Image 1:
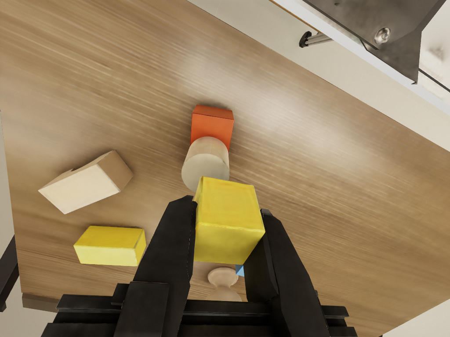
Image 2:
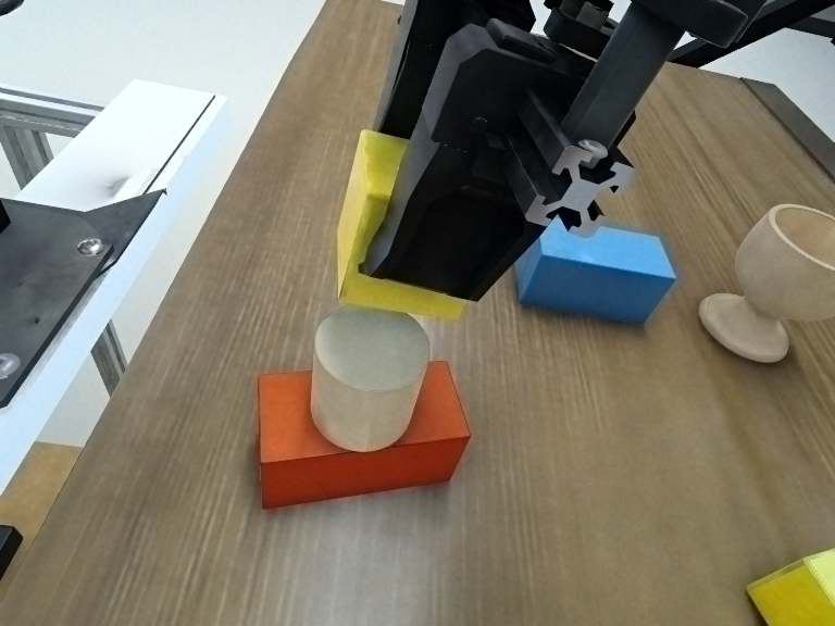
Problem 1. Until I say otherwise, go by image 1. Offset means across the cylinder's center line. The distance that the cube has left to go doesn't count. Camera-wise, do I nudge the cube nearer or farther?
nearer
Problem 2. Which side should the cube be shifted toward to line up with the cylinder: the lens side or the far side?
the lens side
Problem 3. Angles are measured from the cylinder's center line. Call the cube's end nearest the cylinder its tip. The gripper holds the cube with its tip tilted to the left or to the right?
The tip is tilted to the left.
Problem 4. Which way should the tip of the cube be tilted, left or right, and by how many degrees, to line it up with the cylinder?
Right, 3 degrees
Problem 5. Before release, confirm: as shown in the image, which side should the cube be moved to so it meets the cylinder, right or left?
Left
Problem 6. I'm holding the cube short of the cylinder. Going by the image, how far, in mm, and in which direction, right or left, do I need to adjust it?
9.9 mm, left
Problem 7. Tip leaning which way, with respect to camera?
Toward the camera.
